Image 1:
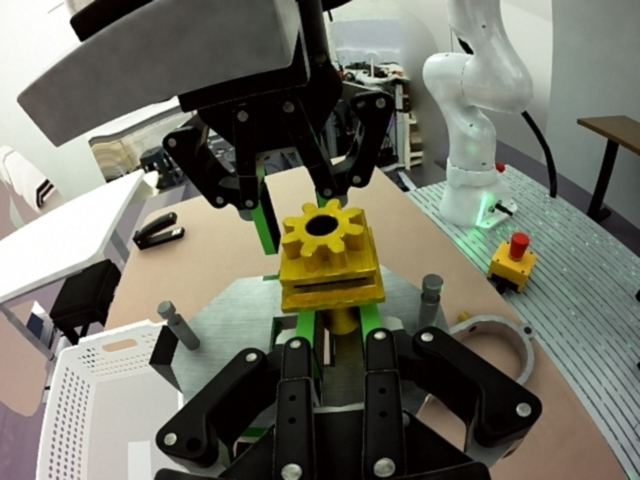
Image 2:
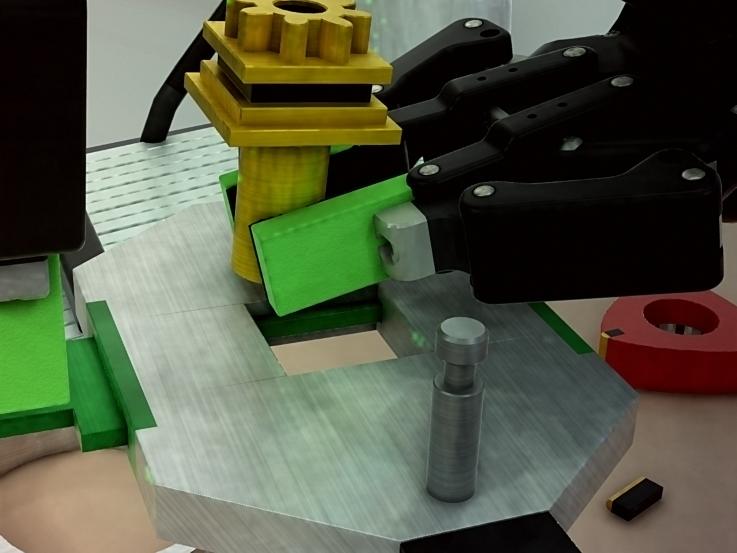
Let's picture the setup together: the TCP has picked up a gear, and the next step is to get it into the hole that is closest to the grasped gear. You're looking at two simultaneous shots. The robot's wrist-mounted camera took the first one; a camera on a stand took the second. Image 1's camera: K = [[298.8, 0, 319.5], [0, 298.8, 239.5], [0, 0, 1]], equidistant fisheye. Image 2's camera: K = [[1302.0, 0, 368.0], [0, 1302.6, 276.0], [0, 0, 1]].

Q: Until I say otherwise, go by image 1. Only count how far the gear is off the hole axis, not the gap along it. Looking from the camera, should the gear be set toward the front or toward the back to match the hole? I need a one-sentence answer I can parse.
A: It should be set toward the front.

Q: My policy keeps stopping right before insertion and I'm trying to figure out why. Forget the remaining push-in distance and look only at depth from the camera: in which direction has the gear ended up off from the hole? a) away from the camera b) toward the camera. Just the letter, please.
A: a

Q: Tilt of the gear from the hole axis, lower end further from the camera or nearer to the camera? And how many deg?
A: further, 5 degrees

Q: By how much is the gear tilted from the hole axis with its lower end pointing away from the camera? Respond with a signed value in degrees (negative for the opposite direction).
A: 5

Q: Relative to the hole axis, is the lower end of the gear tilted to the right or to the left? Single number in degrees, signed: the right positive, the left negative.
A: 1
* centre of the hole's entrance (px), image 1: [301, 340]
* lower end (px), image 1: [341, 317]
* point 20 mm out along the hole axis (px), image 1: [293, 319]
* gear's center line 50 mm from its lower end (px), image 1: [328, 256]
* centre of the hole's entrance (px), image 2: [336, 326]
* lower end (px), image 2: [273, 267]
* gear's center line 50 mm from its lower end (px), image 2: [292, 79]
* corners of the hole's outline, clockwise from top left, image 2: [244, 303], [378, 284], [433, 351], [287, 375]
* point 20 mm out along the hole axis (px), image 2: [338, 253]
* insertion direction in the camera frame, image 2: [-0.04, 0.89, 0.45]
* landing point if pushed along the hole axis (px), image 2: [273, 289]
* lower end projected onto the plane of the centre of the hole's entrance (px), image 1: [342, 324]
